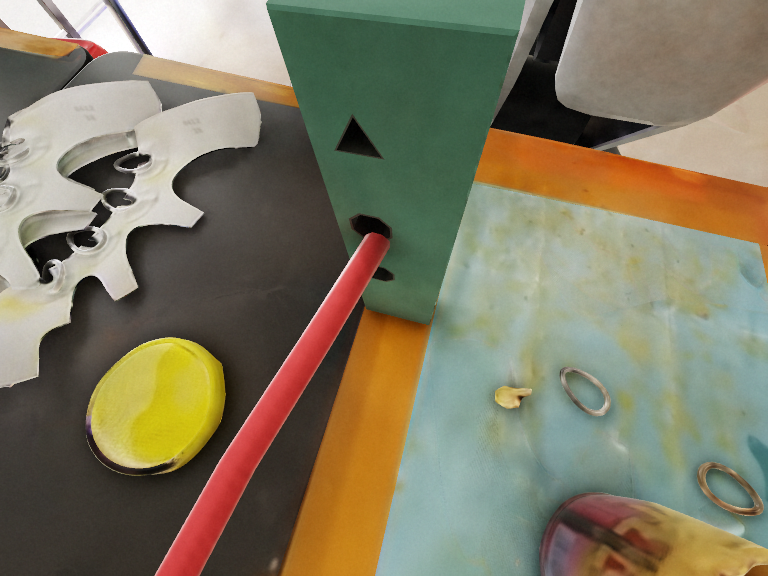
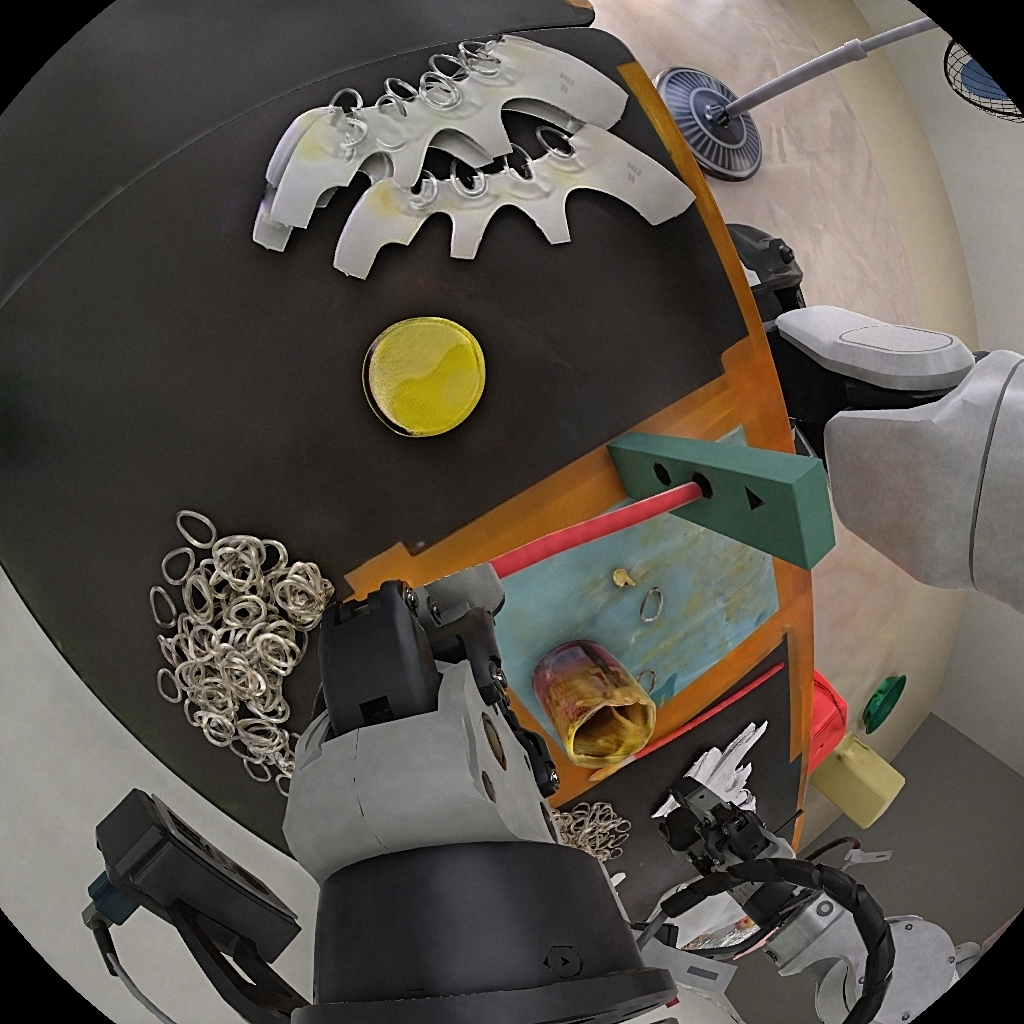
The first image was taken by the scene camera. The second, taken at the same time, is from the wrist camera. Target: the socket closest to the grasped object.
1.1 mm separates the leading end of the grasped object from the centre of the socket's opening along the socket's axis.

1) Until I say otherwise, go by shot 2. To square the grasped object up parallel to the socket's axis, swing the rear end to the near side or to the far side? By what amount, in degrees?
Far side, 5.1°
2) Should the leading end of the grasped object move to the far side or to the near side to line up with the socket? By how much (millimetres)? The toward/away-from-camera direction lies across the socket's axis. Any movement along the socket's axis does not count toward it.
Near side, 5 mm
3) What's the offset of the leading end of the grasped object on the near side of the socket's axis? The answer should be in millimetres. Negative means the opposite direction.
-5
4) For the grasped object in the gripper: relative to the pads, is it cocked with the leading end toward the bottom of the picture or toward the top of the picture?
Down
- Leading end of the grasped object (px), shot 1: (378, 240)
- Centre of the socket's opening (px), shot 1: (371, 228)
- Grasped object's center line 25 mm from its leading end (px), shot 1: (345, 302)
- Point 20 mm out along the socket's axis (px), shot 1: (352, 282)
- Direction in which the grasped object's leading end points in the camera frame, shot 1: [0.41, -0.84, 0.35]
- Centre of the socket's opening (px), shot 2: (702, 485)
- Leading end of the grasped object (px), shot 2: (696, 489)
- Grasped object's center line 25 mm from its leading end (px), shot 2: (655, 509)
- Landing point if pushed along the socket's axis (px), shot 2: (698, 488)
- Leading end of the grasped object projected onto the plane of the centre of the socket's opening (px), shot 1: (379, 237)
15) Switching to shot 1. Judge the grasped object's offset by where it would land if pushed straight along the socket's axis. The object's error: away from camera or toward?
Away from the camera.
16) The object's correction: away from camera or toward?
Toward the camera.
